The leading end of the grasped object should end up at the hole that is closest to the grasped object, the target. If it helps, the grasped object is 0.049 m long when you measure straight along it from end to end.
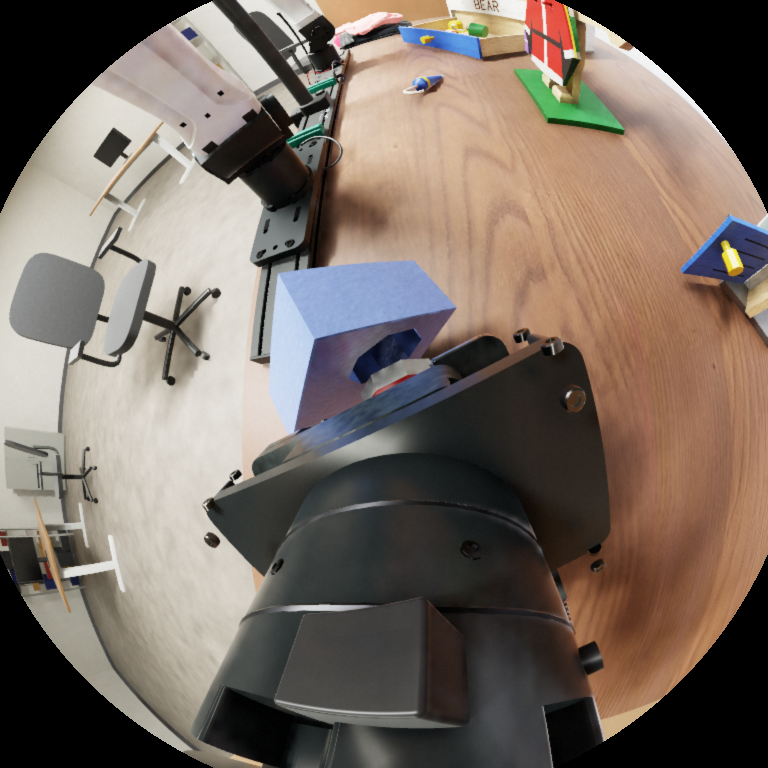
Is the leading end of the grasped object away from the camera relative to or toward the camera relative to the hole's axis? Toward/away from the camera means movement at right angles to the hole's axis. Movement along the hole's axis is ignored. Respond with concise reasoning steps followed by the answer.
Leading end at (399, 381), hole at (386, 357)
Gap along the axis ≈ 11.5 mm
Pushed straight in, it lands at (388, 364)
Its miss has a component of 6.6 px away from the camera
Scale that way ≈ 0.68 px/mm
Offset = 6.6 / 0.68 = 9.7 mm
Answer: away
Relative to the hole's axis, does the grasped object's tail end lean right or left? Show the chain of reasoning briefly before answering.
Leading end at (399, 381)
10 mm back along its center line: (405, 397)
If it were straight, that would be at (409, 396)
The difference has a component of 3.6 px left
At about 1.91 px/mm, that's 3.6 / 1.91 = 1.9 mm
Its tail end leans asin(1.9 / 10) = 11° that way, so its leading end points right
Answer: left
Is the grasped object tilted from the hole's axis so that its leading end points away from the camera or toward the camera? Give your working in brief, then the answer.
If it were straight, the grasped object would be seen about 73° from end-on
It's seen about 63° from end-on
Its tail end leans 73 - 63 = 10° toward the camera, so its leading end points away from the camera
Answer: away
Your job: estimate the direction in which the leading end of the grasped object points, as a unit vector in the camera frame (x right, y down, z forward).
[-0.31, -0.83, 0.46]
